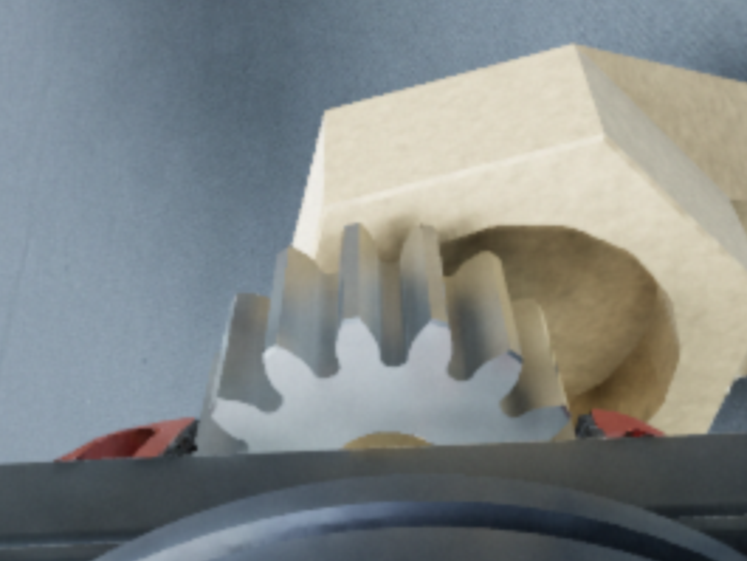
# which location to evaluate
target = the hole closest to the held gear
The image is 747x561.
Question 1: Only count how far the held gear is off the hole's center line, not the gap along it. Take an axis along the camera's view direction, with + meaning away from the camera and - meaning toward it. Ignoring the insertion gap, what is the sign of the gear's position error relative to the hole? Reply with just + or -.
-
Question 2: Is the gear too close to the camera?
Yes.
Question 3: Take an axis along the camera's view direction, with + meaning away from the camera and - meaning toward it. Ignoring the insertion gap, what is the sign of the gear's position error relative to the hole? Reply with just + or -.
-
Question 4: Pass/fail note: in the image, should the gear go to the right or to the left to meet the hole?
To the right
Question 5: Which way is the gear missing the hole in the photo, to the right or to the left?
It's missing it to the left.
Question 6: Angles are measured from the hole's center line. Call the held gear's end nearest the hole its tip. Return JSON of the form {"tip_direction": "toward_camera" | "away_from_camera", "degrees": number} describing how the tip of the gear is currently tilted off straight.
{"tip_direction": "away_from_camera", "degrees": 9}
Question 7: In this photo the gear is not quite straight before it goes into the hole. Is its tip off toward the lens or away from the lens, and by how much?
Away from the lens, 9°
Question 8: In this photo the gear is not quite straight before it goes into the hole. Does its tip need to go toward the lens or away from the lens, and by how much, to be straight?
Toward the lens, 9°
